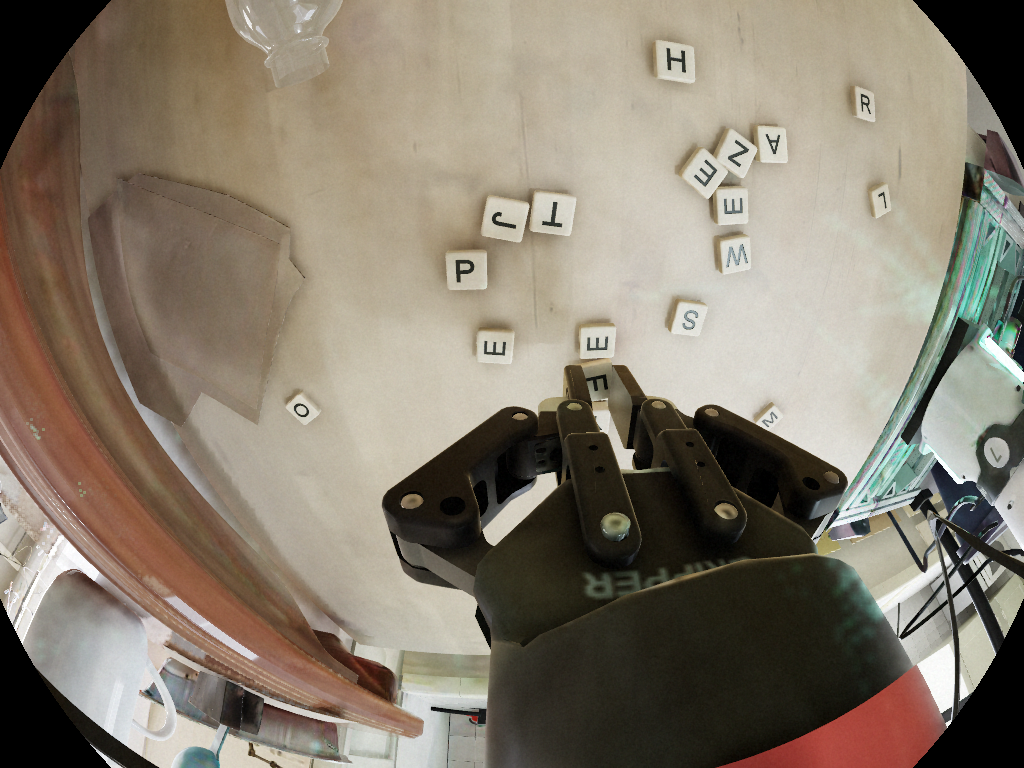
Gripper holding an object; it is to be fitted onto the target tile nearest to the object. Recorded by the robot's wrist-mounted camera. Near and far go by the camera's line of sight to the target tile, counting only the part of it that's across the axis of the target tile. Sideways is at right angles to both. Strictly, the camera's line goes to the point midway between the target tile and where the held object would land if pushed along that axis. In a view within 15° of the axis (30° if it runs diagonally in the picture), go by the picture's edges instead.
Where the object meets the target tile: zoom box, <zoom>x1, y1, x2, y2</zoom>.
<zoom>500, 310, 640, 450</zoom>
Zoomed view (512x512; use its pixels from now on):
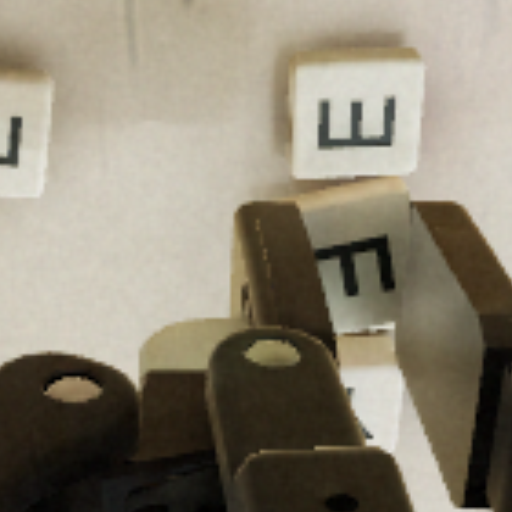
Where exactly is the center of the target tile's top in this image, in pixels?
(358,121)
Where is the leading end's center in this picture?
(339,253)
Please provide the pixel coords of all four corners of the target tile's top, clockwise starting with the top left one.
(293,63), (427,58), (418,176), (290,182)
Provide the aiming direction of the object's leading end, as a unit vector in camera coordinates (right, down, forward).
[0.03, -0.51, 0.86]
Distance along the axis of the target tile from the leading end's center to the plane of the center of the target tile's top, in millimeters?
29.3 mm
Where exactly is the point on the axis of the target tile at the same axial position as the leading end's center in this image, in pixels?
(403,233)
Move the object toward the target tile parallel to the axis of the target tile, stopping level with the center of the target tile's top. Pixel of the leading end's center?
(301,139)
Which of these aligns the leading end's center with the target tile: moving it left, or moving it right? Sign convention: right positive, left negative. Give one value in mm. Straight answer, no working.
8.4
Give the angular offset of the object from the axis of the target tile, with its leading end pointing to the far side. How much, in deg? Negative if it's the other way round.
4
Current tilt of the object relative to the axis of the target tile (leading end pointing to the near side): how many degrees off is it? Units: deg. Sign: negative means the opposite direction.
-4
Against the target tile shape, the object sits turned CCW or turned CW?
CCW
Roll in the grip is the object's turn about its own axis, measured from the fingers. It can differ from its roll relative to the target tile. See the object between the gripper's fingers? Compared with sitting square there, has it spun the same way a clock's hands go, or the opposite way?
It has spun the opposite way to a clock's hands, by 14°.
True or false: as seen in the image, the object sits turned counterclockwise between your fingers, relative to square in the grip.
True
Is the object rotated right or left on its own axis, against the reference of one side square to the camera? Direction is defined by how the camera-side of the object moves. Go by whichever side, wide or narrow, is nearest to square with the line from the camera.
right
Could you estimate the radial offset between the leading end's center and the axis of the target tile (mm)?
8.4 mm
